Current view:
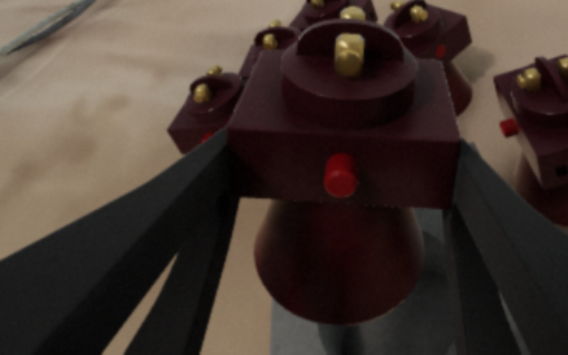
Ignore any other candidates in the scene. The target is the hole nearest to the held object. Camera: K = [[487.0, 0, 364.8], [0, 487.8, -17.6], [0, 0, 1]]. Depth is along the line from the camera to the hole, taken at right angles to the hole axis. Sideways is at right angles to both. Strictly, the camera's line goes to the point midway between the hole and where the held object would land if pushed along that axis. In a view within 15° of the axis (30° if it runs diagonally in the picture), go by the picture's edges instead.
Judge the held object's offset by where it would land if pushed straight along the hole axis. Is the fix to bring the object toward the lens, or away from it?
Away from the lens, 3 mm.
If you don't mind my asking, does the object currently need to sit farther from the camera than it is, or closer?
farther
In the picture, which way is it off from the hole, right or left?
left
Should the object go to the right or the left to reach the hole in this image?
The right
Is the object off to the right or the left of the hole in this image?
The left
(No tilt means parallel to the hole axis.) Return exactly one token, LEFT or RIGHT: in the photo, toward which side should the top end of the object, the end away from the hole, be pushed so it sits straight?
LEFT
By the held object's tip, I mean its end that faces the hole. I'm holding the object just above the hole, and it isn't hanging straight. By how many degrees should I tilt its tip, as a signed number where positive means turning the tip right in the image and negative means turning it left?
21°
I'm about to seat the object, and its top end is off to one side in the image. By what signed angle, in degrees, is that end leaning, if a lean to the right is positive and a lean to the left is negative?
21°
